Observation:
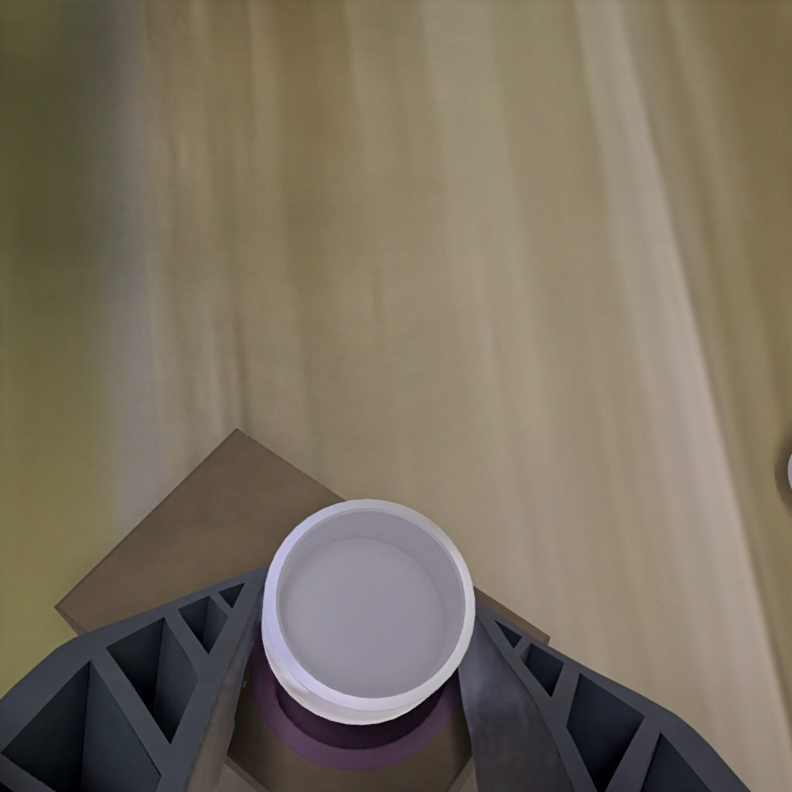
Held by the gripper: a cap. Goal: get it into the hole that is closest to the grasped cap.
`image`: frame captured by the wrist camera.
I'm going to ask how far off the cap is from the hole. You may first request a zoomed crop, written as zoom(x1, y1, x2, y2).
zoom(160, 352, 600, 792)
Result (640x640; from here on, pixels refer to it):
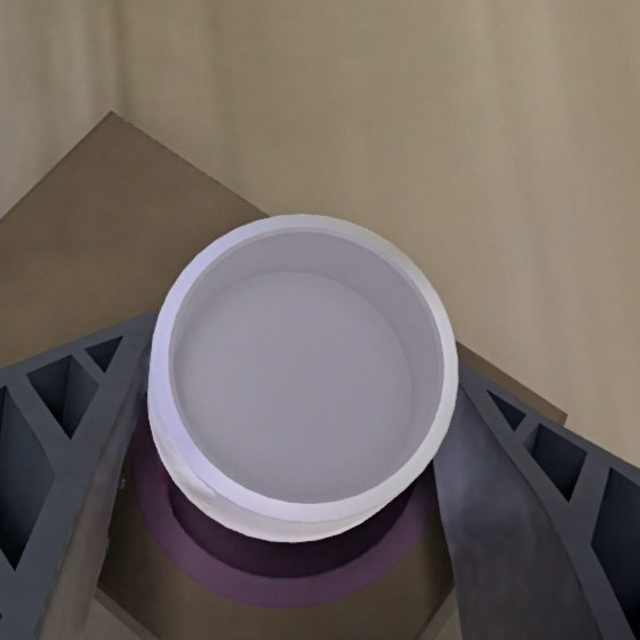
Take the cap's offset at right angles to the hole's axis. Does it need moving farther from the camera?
Yes.
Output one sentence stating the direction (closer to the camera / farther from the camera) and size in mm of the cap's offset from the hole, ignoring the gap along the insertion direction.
The cap is 3.0 mm closer to the camera.
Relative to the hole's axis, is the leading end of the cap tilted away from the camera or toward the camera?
away
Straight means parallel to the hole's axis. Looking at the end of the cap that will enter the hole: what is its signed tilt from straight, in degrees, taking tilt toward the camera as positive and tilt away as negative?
-10.3°
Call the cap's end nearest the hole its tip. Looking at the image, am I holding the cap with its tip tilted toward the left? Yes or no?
Yes
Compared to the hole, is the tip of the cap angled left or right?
Left.
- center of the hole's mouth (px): (289, 440)
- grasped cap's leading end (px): (289, 395)
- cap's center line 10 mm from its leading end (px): (302, 370)
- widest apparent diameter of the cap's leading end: 284 px
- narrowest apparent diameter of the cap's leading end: 277 px
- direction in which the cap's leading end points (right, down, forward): [-0.16, 0.46, 0.88]
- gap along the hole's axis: 20.6 mm
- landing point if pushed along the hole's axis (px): (299, 465)
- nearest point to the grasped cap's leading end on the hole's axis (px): (278, 367)
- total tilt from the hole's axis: 13.3°
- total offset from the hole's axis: 3.1 mm
